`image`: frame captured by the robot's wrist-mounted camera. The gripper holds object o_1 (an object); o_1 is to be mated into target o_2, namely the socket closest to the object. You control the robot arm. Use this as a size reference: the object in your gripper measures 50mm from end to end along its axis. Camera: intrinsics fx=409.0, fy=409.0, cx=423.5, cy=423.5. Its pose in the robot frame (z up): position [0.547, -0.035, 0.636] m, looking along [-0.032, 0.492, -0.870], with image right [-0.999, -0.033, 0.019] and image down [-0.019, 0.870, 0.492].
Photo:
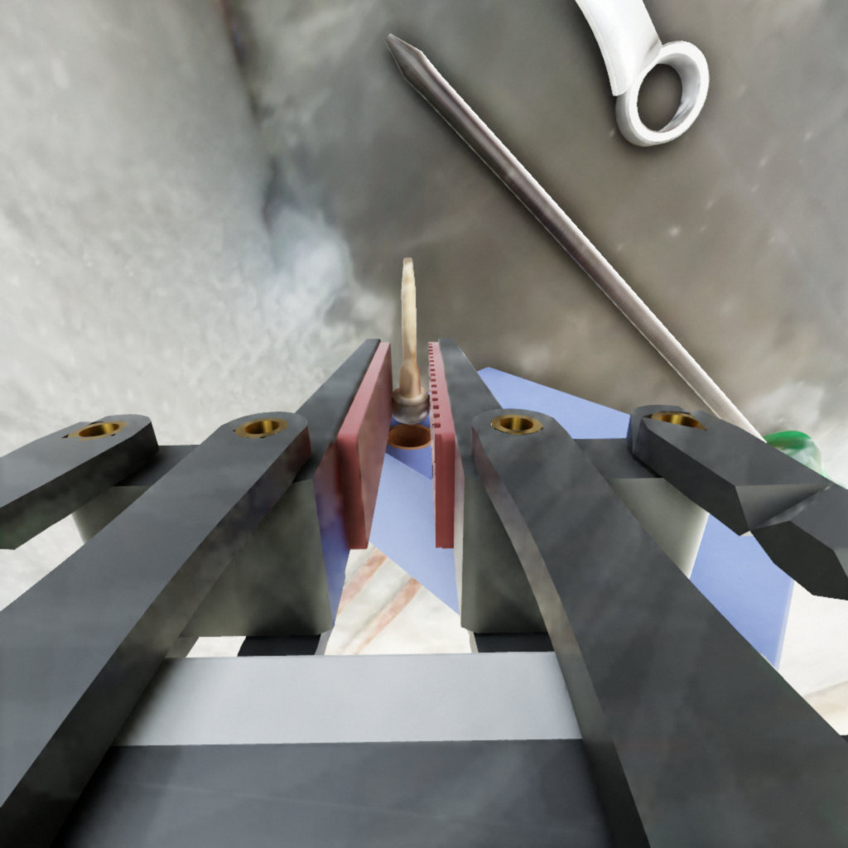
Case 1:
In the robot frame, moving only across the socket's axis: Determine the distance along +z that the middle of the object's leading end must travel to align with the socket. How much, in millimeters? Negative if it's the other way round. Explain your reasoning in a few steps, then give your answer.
Move right ≈ -0.2 mm, along [-1.00, 0.00, 0.00]
Move to the far side ≈ -4.9 mm, along [0.00, 0.00, -1.00]
z: -0.2 × 0.0 + -4.9 × -1.0 = 4.9 mm
=> 4.9
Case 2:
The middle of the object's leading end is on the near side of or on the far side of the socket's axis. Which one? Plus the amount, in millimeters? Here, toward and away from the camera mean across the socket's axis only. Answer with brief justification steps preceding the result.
Leading end at x=410, y=417, socket at x=409, y=436
Gap along the axis ≈ 3.9 mm
Pushed straight in, it lands at x=410, y=428
Its miss has a component of 7.9 px to the far side
Scale that way ≈ 1.6 px/mm
Offset = 7.9 / 1.6 = 4.9 mm
=> 4.9 mm to the far side
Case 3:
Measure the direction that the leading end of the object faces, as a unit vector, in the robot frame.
[-0.03, 0.98, -0.19]
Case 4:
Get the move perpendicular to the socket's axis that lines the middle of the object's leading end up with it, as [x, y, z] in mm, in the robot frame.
[0.2, 0.0, 4.9]
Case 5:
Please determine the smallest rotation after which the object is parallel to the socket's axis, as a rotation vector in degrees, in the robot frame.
[11, 0, -2]
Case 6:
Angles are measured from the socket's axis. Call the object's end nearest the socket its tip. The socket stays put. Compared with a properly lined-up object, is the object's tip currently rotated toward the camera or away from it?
The tip is rotated 11° away from the camera.
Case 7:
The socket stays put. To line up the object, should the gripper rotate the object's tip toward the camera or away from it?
Rotate the tip 11° toward the camera.
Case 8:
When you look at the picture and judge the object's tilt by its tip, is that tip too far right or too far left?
The tip is too far right.
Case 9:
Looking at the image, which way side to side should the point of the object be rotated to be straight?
Left
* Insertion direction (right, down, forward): [-0.03, 0.87, 0.49]
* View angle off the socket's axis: 59 degrees
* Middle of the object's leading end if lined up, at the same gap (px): x=409, y=425
